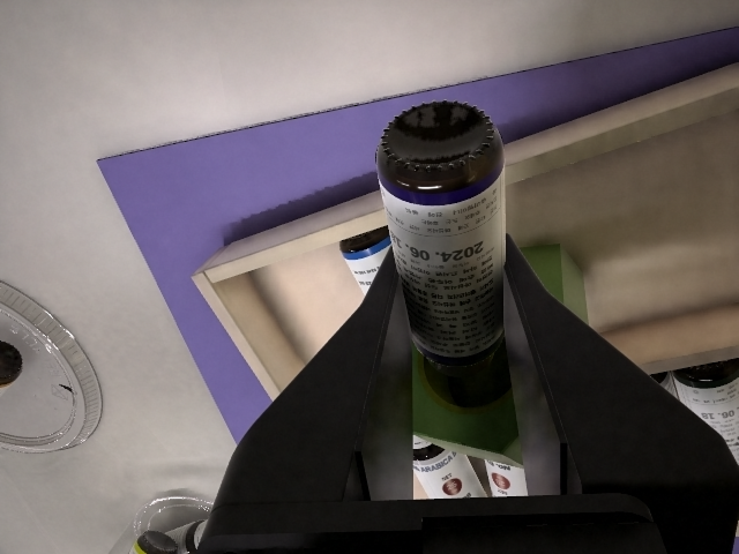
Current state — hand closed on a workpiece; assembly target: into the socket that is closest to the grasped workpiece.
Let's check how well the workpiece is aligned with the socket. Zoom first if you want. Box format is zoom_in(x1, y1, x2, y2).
zoom_in(130, 90, 570, 530)
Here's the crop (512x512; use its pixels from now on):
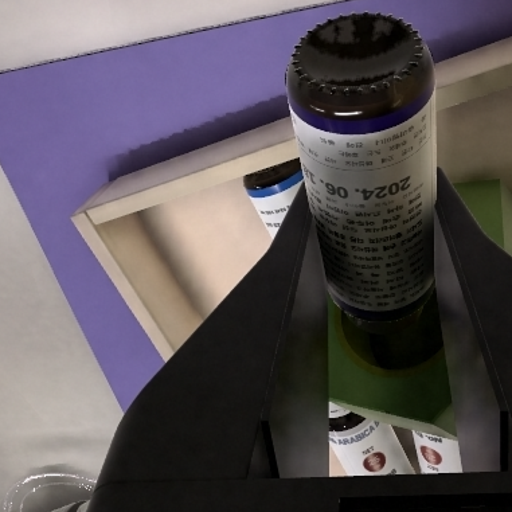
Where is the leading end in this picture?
[383, 299]
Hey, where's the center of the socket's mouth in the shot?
[397, 308]
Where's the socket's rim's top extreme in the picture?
[393, 252]
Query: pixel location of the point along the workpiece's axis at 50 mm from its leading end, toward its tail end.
[366, 141]
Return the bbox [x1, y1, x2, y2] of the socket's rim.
[341, 251, 457, 369]
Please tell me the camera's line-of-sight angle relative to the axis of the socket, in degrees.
26°
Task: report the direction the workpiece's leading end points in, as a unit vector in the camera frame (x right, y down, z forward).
[0.16, 0.64, 0.75]
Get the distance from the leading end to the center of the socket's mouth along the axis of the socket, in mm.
7 mm
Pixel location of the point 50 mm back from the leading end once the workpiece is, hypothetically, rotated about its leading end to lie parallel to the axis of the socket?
[279, 214]
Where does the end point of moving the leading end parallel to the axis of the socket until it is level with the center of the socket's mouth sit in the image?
[393, 307]
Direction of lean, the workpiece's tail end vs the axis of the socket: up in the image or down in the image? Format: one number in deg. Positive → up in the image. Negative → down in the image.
15
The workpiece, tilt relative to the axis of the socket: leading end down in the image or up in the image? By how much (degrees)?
down, 15°
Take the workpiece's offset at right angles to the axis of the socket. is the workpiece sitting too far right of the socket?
no
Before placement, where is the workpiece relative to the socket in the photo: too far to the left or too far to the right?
It's too far to the left.
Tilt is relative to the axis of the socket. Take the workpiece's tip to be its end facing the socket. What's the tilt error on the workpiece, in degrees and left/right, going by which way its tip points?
18° left
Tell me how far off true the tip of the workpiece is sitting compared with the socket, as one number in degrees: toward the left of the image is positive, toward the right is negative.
18°
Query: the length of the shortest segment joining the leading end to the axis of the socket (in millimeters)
1 mm
